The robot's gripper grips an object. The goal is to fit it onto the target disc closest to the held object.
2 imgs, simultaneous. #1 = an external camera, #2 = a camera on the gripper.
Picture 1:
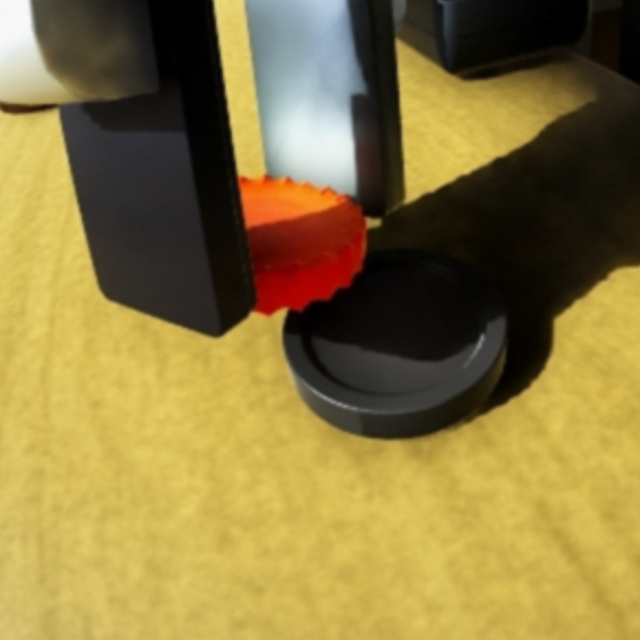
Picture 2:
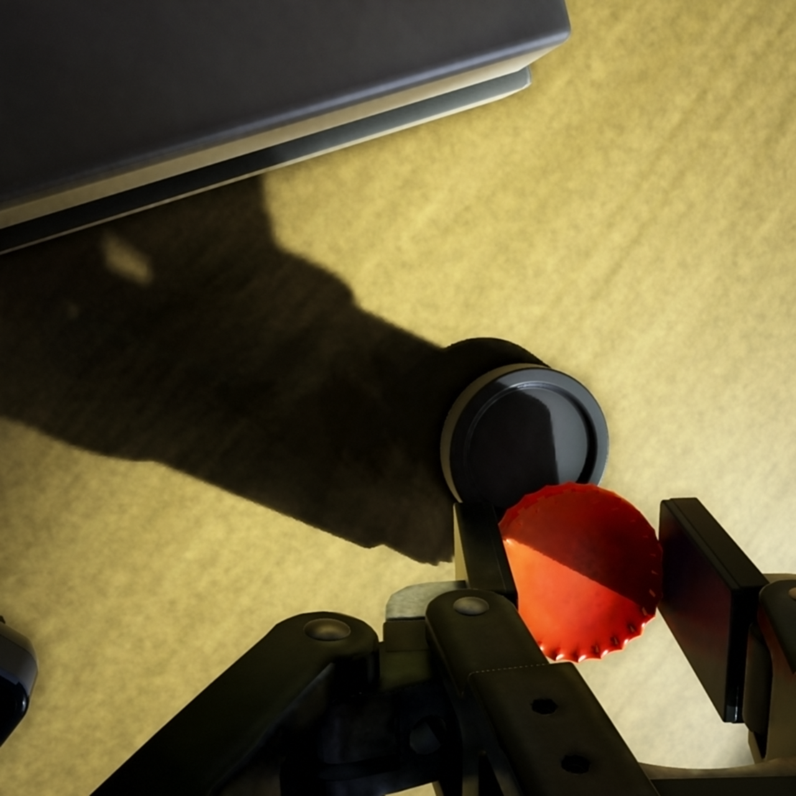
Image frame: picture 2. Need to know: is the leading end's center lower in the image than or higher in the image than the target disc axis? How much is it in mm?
19.7 mm lower

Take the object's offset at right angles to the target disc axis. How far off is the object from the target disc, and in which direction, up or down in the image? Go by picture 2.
19.7 mm down

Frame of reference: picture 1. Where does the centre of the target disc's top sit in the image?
(393, 318)

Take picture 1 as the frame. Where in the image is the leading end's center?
(253, 256)

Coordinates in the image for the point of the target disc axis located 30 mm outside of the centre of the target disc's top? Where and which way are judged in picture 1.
(372, 127)

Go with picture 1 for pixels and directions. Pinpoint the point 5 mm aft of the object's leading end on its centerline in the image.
(251, 224)

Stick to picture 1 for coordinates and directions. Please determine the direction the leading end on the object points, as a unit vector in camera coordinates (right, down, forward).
[0.01, 0.93, 0.38]

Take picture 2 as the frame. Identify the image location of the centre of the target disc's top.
(531, 452)

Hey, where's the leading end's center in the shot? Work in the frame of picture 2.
(569, 566)

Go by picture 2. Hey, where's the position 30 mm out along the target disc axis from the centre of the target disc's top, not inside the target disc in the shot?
(605, 492)

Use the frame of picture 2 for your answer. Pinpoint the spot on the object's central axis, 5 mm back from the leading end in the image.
(575, 575)

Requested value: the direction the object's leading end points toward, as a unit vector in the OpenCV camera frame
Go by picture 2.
[-0.02, -0.13, 0.99]

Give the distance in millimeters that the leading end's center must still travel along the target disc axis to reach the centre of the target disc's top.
8.5 mm

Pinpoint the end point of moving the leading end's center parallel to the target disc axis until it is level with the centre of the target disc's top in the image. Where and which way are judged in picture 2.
(551, 552)

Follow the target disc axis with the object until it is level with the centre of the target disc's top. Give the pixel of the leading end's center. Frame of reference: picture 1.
(265, 298)

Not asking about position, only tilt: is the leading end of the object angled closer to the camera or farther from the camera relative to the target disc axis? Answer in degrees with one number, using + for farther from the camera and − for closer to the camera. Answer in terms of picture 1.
-9
